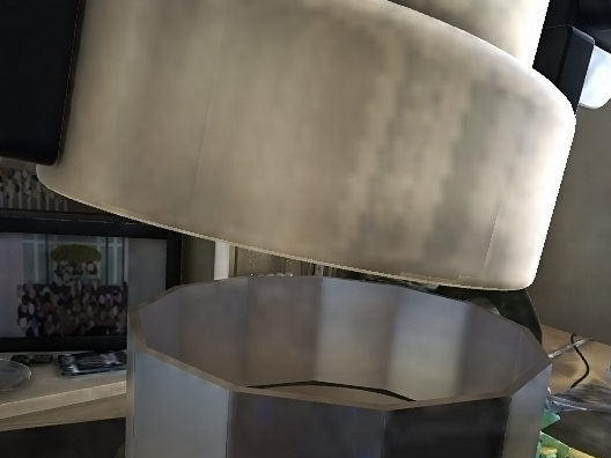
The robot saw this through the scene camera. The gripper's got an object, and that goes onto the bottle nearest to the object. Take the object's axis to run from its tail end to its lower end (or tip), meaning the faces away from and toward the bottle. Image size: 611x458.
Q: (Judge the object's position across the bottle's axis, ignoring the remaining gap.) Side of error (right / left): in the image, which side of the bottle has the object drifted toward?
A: Left

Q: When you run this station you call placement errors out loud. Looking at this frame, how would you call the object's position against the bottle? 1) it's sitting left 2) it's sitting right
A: 1

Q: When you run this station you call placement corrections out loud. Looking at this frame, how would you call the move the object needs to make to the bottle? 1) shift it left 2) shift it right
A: 2

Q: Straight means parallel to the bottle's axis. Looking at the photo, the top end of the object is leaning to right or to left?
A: right

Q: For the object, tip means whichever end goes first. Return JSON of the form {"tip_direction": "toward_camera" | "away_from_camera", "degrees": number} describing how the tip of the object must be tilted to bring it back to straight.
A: {"tip_direction": "away_from_camera", "degrees": 3.0}

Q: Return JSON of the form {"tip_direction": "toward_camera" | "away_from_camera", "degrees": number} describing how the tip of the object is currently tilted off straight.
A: {"tip_direction": "toward_camera", "degrees": 3.0}
